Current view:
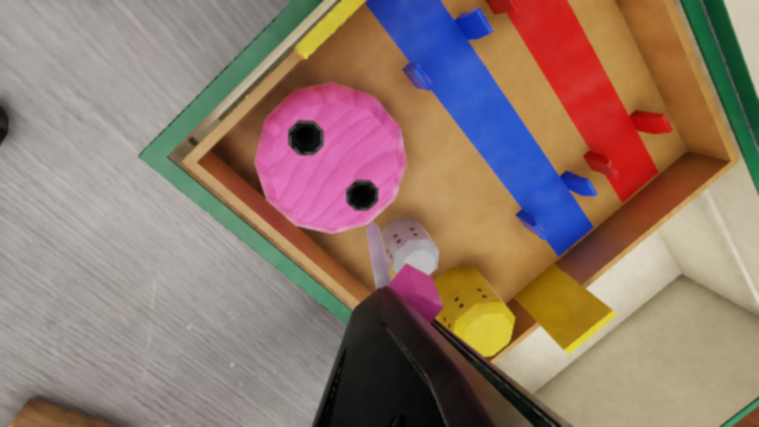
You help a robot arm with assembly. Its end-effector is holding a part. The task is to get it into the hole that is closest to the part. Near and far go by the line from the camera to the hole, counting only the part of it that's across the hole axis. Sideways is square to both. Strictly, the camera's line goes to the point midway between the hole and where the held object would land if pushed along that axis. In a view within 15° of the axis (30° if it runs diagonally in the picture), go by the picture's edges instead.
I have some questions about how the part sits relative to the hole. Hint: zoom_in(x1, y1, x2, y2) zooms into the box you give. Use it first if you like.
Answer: zoom_in(320, 150, 450, 280)
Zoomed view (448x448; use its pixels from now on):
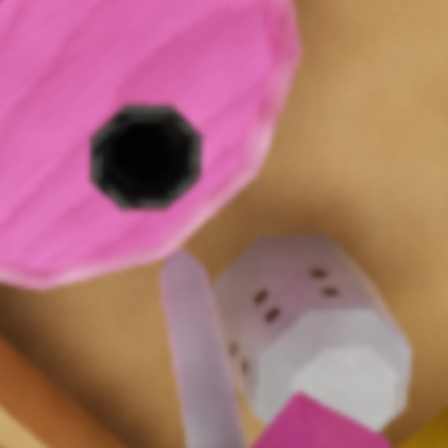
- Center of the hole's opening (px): (146, 158)
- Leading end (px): (178, 256)
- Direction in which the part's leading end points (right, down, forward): [-0.11, -0.44, 0.89]
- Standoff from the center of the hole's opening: 6.4 mm
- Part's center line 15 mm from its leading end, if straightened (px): (214, 330)
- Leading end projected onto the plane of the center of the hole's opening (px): (165, 230)
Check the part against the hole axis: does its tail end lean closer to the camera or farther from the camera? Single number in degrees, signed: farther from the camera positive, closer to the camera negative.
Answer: +3
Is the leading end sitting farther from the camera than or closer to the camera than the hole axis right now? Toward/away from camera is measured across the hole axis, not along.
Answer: Farther
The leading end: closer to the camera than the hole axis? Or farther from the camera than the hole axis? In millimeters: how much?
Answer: 7.1 mm farther
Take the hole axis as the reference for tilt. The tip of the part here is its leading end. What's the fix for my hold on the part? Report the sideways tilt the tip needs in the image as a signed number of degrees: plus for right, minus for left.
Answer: -7°
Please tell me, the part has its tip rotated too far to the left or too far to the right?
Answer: Too far to the right.
